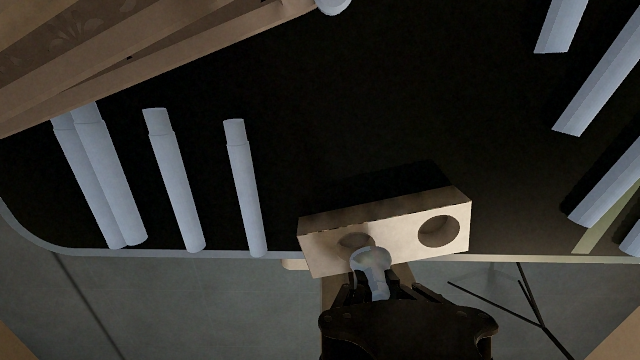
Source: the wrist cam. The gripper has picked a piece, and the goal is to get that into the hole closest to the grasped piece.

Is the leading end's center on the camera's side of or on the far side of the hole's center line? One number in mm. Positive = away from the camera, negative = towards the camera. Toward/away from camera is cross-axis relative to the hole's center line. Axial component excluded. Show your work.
Leading end at [369, 259], hole at [355, 247]
Gap along the axis ≈ 16.6 mm
Pushed straight in, it lands at [366, 245]
Its miss has a component of 0.0 px towards the camera
Scale that way ≈ 0.82 px/mm
Offset = 0.0 / 0.82 = 0.0 mm
Answer: 0.0
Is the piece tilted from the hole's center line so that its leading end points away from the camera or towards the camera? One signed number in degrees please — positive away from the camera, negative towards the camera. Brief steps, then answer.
If it were straight, the piece would be seen about 47° from end-on
It's seen about 55° from end-on
Its back end leans 55 - 47 = 8° away from the camera, so its leading end points towards the camera
Answer: -8
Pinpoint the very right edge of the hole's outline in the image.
[375, 243]
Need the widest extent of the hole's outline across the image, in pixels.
40 px
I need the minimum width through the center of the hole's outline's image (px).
30 px
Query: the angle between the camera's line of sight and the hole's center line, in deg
44°
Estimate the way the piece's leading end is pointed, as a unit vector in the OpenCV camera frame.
[-0.02, -0.57, 0.82]
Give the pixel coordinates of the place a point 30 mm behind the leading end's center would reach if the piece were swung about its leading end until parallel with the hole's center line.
[378, 290]
